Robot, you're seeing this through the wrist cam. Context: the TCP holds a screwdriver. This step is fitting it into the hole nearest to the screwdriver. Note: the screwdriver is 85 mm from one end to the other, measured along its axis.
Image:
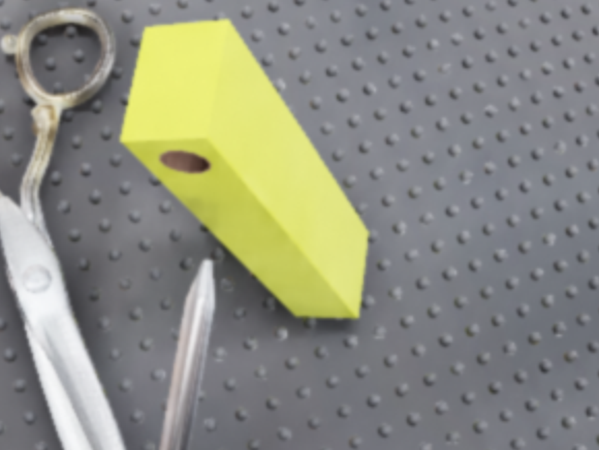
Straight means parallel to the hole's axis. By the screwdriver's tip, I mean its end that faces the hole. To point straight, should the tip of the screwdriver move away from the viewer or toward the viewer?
away
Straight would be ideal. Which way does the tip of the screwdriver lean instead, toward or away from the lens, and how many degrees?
Toward the lens, 7°
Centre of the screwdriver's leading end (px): (207, 260)
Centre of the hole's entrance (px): (185, 162)
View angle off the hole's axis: 66 degrees
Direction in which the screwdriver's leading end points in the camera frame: [0.17, -0.97, 0.17]
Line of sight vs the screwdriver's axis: 78 degrees
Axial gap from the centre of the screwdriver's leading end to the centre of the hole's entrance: 16.8 mm
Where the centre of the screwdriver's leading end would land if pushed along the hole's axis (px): (223, 169)
